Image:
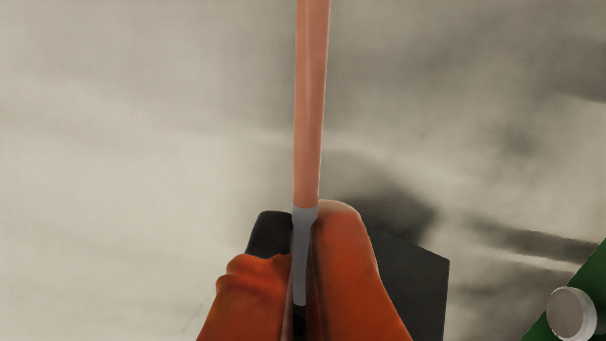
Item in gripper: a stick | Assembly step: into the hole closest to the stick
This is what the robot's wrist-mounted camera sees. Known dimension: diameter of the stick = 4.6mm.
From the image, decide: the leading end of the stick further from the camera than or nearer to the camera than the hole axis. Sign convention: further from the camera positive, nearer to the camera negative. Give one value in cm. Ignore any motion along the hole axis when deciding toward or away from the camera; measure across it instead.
-0.02
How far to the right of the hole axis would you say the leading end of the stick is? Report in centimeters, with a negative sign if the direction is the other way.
-0.04
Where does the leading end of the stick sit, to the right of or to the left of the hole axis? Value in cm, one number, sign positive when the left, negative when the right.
0.04
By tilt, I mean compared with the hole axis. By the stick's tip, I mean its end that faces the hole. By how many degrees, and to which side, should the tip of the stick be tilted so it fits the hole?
11° to the left
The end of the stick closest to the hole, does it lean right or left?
It leans right.
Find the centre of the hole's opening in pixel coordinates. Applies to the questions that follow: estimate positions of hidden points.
[294, 325]
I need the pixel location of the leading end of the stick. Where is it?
[301, 300]
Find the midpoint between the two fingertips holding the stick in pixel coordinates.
[301, 244]
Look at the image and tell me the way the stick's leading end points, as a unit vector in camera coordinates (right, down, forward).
[-0.03, 0.86, 0.51]
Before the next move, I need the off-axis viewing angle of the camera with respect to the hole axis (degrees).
39 deg
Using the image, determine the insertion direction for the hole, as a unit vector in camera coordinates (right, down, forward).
[-0.23, 0.83, 0.50]
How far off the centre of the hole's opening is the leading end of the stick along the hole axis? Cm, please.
0.80 cm
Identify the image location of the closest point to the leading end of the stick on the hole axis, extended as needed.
[303, 300]
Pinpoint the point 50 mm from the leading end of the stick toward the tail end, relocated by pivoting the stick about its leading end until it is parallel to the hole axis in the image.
[381, 69]
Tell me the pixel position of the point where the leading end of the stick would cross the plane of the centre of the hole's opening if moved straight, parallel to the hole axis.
[292, 325]
